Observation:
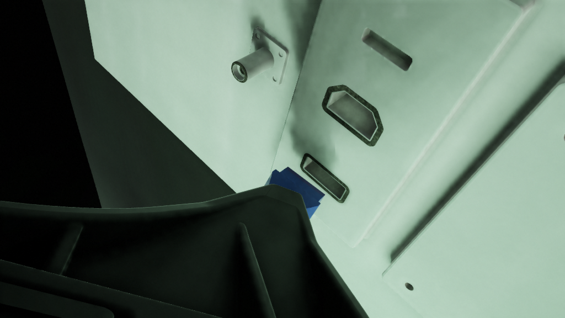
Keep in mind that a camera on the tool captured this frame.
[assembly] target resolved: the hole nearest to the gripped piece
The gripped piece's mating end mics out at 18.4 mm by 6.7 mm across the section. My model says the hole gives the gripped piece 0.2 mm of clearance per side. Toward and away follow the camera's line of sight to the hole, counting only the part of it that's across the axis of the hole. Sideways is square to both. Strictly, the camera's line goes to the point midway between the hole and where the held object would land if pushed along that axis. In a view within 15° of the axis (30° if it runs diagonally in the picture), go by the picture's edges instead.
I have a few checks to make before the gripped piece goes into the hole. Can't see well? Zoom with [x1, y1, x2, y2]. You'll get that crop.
[260, 130, 370, 240]
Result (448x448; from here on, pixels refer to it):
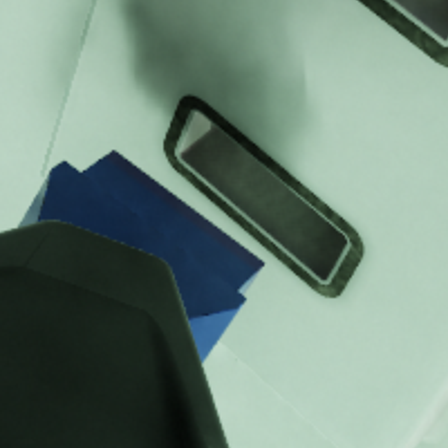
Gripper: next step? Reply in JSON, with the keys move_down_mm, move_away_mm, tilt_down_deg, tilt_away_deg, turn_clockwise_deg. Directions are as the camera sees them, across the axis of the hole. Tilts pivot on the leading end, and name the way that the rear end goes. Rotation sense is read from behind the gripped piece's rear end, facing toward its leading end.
{"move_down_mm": 2.8, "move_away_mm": -2.6, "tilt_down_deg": 0, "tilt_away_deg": 24, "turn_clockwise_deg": -1}
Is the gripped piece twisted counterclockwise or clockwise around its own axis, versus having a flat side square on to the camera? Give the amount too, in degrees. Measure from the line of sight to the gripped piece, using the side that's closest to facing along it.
Counterclockwise, 16°
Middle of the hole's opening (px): (258, 196)
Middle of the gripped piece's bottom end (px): (172, 230)
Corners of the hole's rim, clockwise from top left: (195, 113), (344, 240), (322, 280), (178, 156)
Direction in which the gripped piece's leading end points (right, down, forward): [0.45, -0.29, 0.84]
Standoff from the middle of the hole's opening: 9 mm
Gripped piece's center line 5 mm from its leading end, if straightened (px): (138, 258)
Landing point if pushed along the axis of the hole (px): (228, 184)
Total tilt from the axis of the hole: 24°
